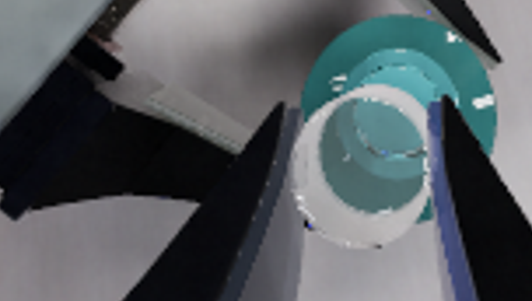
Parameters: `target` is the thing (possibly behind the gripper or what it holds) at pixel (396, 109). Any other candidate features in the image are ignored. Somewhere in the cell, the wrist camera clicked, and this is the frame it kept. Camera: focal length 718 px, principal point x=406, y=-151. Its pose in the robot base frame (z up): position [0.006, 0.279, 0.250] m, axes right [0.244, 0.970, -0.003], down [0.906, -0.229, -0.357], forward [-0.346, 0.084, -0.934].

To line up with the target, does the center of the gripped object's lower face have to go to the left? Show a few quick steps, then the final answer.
Leading end at x=376, y=149, target at x=396, y=109
Gap along the axis ≈ 1.8 mm
Pushed straight on, it lands at x=377, y=149
Its miss has a component of 19.2 px to the left
Scale that way ≈ 5.85 px/mm
Offset = 19.2 / 5.85 = 3.3 mm
Answer: no
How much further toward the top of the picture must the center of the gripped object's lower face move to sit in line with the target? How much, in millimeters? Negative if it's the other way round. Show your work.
Leading end at x=376, y=149, target at x=396, y=109
Gap along the axis ≈ 1.8 mm
Pushed straight on, it lands at x=377, y=149
Its miss has a component of 40.2 px toward the bottom of the picture
Scale that way ≈ 6.28 px/mm
Offset = 40.2 / 6.28 = 6.4 mm
Answer: +6.4
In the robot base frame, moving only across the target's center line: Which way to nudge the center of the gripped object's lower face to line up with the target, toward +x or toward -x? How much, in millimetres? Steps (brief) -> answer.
Move to the right ≈ 3.3 mm, along [0.24, 0.97, 0.00]
Move toward the bottom of the picture ≈ -6.4 mm, along [0.97, -0.24, 0.00]
x: 3.3 × 0.24 + -6.4 × 0.97 = -5.4 mm
Answer: 5.4 mm -x
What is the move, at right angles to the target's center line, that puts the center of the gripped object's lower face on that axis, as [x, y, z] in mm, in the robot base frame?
[-5.4, 4.7, 0.0]
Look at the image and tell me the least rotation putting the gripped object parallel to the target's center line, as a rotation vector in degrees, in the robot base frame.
[-3, -3, 0]
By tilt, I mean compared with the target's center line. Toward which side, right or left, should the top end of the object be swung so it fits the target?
right
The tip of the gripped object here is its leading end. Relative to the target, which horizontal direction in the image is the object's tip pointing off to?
Right
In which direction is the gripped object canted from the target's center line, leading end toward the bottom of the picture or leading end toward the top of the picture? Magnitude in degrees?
4 deg up
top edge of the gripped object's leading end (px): x=377, y=84
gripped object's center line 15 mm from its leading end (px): x=368, y=160
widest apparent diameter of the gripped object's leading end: 133 px
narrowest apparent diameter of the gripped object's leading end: 122 px
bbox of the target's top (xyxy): [354, 65, 438, 154]
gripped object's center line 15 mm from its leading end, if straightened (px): x=372, y=153
